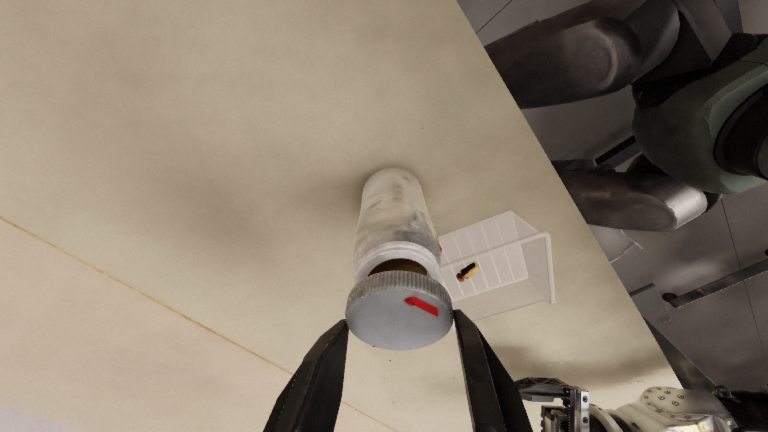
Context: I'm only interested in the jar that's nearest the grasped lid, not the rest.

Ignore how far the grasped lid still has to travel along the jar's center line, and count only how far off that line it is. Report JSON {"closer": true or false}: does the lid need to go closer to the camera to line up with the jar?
{"closer": true}
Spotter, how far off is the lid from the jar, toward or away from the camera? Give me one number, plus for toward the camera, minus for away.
-5.5 mm
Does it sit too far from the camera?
Yes.
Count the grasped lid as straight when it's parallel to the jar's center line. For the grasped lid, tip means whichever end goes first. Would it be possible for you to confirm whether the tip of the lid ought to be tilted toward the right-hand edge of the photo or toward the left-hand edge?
It ought to be tilted toward the left-hand edge.
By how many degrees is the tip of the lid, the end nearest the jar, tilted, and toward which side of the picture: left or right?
2.8° to the right
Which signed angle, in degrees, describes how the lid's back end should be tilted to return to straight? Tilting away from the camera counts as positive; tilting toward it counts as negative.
-5.3°
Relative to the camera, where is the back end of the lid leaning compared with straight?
Away from the camera
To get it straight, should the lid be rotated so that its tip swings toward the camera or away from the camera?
Away from the camera
